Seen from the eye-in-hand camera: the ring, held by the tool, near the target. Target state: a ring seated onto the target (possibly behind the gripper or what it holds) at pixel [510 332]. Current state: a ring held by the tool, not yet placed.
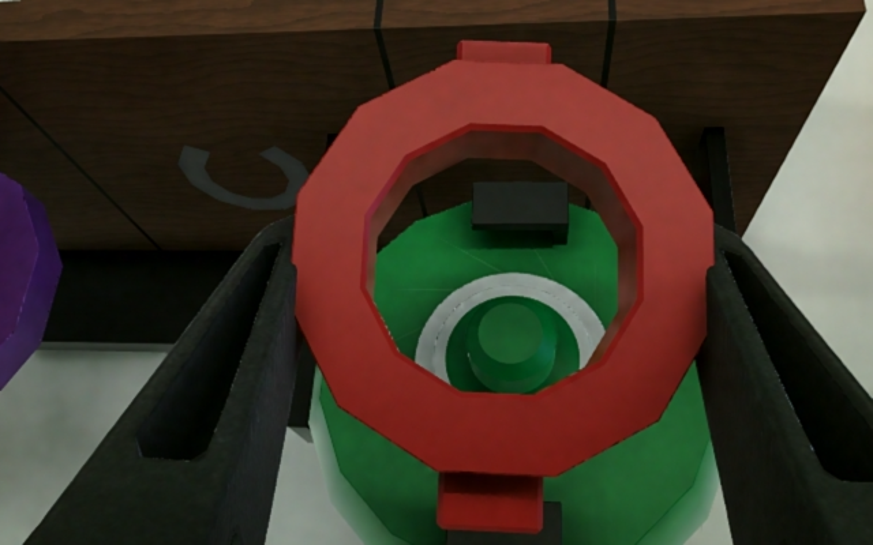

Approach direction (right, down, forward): [0.11, 0.41, 0.90]
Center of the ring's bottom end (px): (495, 274)
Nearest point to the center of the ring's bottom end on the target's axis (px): (504, 244)
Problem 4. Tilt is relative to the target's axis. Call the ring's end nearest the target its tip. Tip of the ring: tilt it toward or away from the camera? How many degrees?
Toward, 14°
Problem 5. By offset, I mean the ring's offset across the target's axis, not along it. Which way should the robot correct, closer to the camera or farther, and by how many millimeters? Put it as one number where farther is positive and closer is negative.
+5 mm
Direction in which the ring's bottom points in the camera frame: [0.01, 0.19, 0.98]
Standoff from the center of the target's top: 43 mm
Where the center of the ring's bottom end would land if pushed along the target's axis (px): (504, 357)
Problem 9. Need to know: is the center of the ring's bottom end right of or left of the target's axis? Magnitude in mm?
Left, 2 mm
